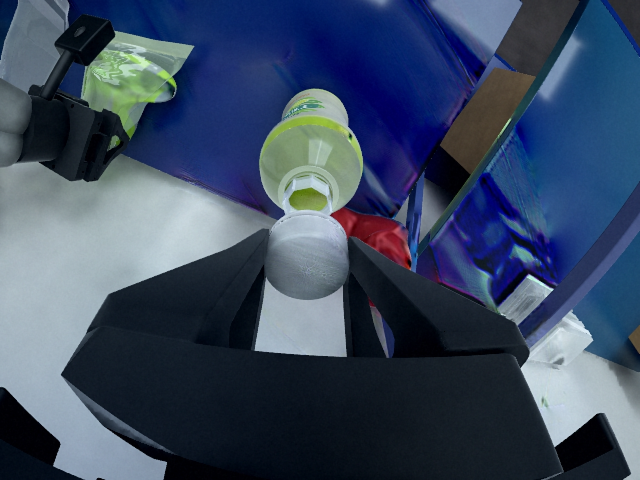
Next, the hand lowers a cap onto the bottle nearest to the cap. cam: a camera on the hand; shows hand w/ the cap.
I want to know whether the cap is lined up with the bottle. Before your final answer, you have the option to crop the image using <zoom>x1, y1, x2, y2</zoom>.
<zoom>200, 150, 350, 300</zoom>
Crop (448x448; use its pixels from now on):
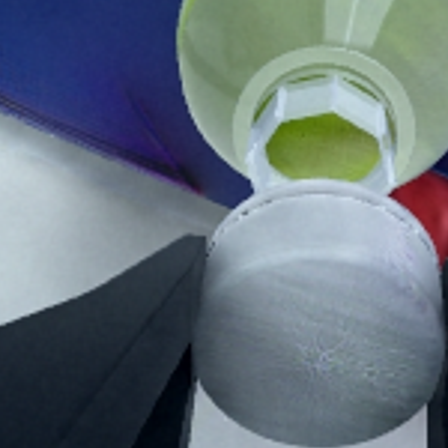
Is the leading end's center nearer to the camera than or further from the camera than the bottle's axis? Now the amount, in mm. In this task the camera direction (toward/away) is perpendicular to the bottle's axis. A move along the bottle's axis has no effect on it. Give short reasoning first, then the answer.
Leading end at (321, 282), bottle at (321, 172)
Gap along the axis ≈ 34.3 mm
Pushed straight on, it lands at (326, 161)
Its miss has a component of 11.7 px nearer to the camera
Scale that way ≈ 5.51 px/mm
Offset = 11.7 / 5.51 = 2.1 mm
Final answer: 2.1 mm nearer
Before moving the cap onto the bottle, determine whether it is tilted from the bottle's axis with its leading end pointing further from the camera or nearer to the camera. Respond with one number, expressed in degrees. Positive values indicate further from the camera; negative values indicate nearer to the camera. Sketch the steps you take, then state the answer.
Leading end at (321, 282)
10 mm back along its center line: (319, 329)
If it were straight, that would be at (319, 329)
The difference has a component of 0.7 px further from the camera
At about 6.54 px/mm, that's 0.7 / 6.54 = 0.1 mm
Its tail end leans asin(0.1 / 10) = 1° that way, so its leading end points nearer to the camera
Final answer: -1
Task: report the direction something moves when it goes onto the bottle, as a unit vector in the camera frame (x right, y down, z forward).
[-0.01, -0.56, 0.83]
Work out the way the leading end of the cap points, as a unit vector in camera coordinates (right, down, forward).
[0.00, -0.56, 0.83]
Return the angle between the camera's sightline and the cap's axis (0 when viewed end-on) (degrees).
35
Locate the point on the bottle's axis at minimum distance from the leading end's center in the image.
(315, 295)
